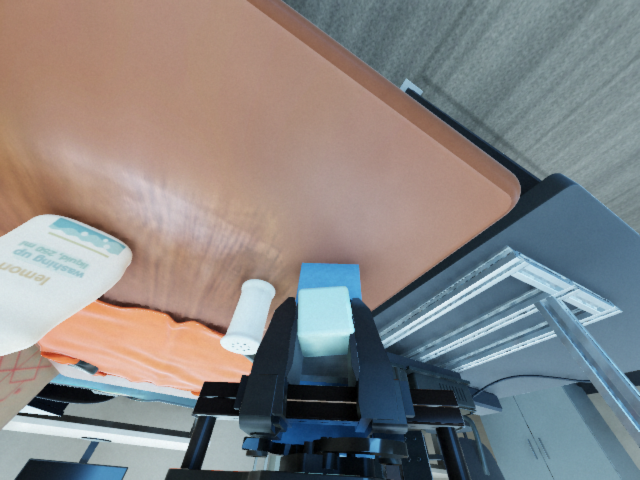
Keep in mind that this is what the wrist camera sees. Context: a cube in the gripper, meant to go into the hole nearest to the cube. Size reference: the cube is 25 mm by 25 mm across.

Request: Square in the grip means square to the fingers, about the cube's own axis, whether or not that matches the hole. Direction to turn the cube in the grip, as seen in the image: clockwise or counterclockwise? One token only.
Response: clockwise

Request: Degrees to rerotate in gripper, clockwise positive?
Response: +5.4°

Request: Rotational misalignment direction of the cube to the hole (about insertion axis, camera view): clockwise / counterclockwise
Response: counterclockwise

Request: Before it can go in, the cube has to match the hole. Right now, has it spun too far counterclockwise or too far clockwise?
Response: counterclockwise

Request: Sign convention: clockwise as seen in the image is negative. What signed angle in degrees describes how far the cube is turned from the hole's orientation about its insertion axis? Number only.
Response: 6.8

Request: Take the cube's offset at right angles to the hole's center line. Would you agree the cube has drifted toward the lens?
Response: No
